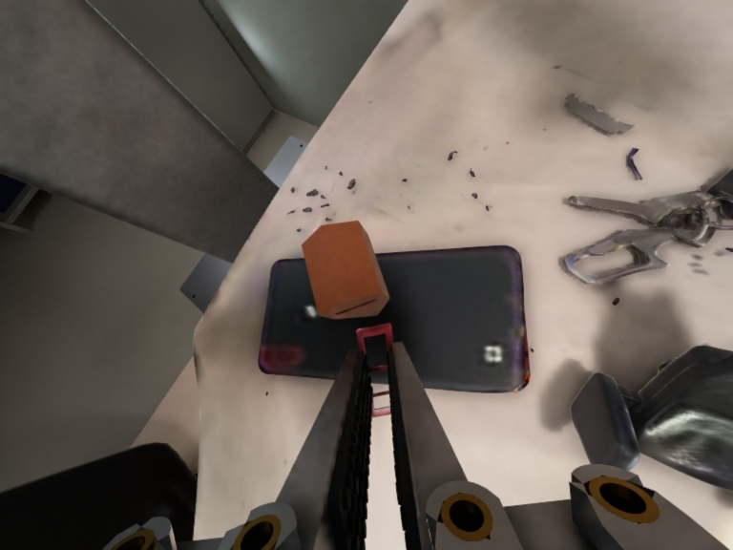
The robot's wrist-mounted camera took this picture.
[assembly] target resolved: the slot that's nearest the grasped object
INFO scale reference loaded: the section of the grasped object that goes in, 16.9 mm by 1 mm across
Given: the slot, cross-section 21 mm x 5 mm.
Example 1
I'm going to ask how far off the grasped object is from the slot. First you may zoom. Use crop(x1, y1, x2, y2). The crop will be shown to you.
crop(280, 260, 470, 450)
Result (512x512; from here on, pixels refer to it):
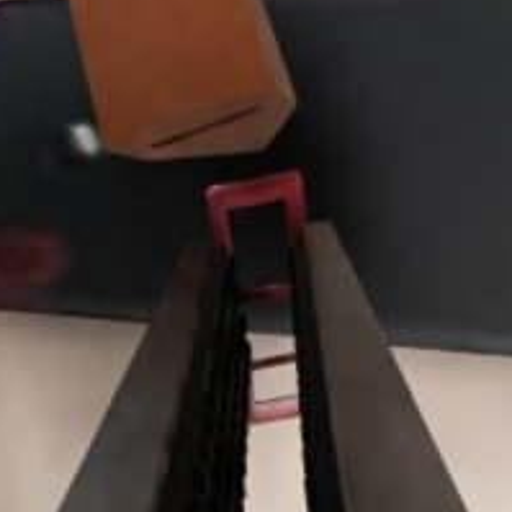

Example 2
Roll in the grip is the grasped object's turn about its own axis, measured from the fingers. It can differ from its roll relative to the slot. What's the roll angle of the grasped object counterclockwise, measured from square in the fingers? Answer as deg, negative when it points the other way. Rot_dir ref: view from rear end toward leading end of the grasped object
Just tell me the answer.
3

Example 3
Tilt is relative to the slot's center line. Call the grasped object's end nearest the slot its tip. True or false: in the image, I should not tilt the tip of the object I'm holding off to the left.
False

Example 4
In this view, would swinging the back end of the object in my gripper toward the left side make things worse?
Yes

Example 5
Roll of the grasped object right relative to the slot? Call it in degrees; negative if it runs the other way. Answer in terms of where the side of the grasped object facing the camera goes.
6

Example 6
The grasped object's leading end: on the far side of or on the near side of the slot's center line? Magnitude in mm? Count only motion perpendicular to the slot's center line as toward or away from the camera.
Near side, 2.9 mm

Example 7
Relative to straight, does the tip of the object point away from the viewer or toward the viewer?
toward

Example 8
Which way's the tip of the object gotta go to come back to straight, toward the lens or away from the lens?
Away

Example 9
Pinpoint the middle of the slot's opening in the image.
(206, 127)

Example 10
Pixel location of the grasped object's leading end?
(252, 177)

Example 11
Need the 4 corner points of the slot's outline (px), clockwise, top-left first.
(147, 146), (256, 105), (264, 109), (158, 148)

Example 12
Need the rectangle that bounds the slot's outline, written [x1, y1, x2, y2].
[147, 105, 264, 148]

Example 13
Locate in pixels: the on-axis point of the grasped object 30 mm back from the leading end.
(286, 359)

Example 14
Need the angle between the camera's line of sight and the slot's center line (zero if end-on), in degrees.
77°

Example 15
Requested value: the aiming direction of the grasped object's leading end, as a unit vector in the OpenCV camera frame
[-0.18, -0.98, 0.09]

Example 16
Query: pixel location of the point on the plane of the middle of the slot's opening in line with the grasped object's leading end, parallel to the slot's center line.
(233, 115)

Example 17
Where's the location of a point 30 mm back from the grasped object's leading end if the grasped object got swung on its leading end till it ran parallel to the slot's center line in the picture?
(310, 364)

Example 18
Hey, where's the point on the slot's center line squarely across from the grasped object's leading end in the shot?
(224, 189)
